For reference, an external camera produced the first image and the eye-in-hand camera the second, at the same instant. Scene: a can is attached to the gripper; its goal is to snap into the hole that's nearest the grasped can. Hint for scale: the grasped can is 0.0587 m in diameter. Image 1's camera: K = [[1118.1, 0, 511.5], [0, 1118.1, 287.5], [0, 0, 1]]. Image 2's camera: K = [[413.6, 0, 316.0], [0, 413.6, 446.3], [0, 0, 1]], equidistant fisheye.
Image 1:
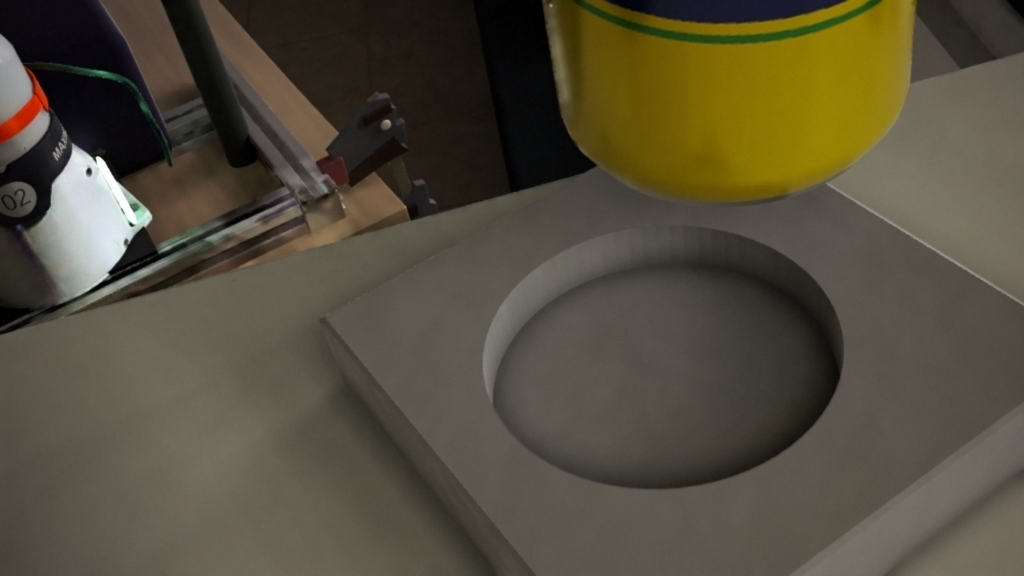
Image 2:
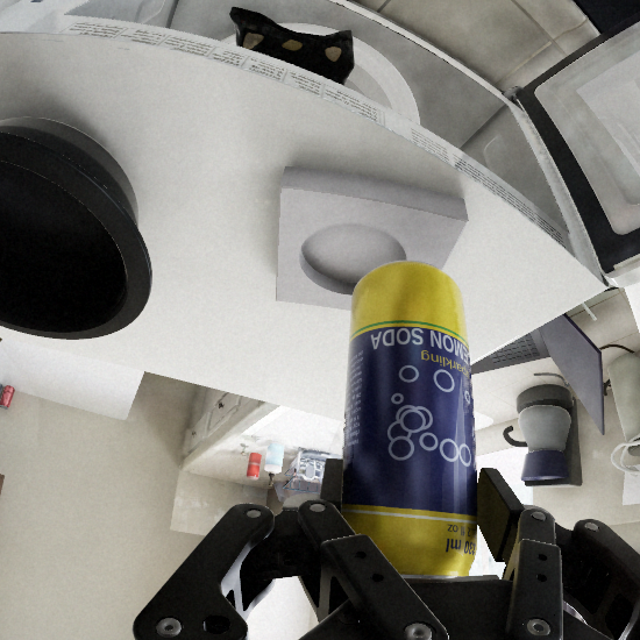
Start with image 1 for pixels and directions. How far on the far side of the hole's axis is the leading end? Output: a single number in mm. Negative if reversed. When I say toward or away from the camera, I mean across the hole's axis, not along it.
27.4

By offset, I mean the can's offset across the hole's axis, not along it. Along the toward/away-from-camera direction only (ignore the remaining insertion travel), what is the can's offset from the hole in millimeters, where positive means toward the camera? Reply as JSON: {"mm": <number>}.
{"mm": -27.4}

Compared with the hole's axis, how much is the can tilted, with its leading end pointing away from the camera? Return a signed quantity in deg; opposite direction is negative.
-1.3

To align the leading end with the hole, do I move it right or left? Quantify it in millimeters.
left, 14.8 mm

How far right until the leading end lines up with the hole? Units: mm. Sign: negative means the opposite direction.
-14.8

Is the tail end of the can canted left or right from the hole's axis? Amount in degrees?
left, 0.6°

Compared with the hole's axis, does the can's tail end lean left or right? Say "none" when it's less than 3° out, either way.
none
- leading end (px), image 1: (730, 119)
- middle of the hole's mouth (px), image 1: (658, 342)
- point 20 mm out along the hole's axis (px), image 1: (650, 259)
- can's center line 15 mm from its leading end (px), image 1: (727, 45)
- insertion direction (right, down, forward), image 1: [0.16, 0.72, 0.68]
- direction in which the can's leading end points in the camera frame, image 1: [0.16, 0.73, 0.66]
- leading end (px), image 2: (406, 292)
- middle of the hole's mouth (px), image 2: (352, 262)
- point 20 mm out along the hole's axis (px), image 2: (351, 287)
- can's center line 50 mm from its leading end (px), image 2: (409, 372)
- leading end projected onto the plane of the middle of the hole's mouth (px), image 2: (405, 256)
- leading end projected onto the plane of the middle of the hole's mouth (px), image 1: (733, 234)
